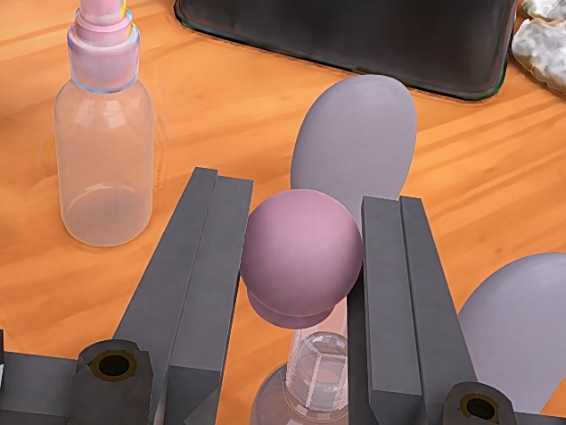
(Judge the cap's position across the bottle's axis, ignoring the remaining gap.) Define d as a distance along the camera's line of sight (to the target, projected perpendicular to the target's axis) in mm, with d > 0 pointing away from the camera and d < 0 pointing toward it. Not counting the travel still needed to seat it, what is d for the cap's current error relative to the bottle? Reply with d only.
-4
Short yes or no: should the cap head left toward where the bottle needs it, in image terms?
No
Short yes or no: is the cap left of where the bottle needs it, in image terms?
Yes
